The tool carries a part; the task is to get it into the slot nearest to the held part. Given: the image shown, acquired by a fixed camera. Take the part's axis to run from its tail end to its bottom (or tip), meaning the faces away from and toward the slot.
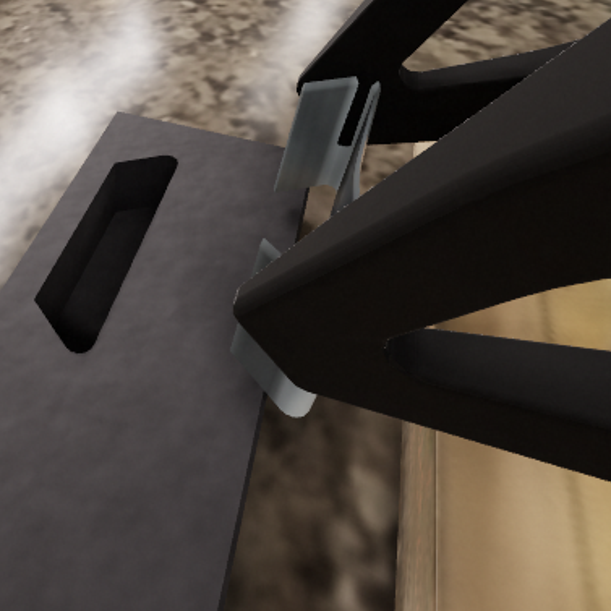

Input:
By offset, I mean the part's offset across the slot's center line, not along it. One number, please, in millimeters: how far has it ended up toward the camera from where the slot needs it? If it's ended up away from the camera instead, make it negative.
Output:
+5.4 mm

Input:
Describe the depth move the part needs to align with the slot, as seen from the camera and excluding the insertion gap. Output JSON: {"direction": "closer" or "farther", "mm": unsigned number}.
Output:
{"direction": "farther", "mm": 5.4}

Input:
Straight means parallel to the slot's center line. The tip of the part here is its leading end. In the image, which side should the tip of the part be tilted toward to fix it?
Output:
Right

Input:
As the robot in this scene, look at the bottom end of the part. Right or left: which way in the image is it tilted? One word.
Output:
left

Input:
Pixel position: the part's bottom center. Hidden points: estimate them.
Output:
[290, 271]

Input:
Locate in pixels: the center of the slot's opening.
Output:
[109, 232]

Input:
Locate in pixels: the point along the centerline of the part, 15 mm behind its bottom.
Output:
[313, 205]

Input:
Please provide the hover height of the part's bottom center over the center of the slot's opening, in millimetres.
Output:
2.7 mm

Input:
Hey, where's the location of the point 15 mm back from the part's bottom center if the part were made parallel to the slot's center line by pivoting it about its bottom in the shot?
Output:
[308, 204]
